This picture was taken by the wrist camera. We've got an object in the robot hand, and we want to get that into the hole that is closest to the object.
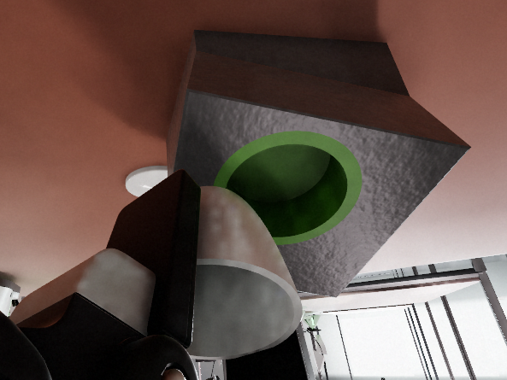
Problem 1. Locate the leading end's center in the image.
(208, 218)
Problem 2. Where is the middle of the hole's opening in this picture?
(283, 196)
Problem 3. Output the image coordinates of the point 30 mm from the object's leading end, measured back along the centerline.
(209, 296)
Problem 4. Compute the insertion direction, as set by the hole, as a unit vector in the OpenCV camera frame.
[0.07, -0.65, 0.75]
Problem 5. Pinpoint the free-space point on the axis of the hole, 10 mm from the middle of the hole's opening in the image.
(288, 215)
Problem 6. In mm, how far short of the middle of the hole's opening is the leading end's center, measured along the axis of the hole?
12.3 mm
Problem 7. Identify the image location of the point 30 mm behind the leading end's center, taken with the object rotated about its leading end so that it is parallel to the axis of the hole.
(204, 298)
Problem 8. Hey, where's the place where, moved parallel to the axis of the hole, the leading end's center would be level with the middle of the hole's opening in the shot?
(210, 195)
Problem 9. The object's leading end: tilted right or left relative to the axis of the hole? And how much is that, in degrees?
Left, 2.4°
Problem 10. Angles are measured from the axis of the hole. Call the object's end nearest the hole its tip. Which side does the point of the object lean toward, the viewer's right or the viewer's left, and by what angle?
The viewer's left, 2.4°
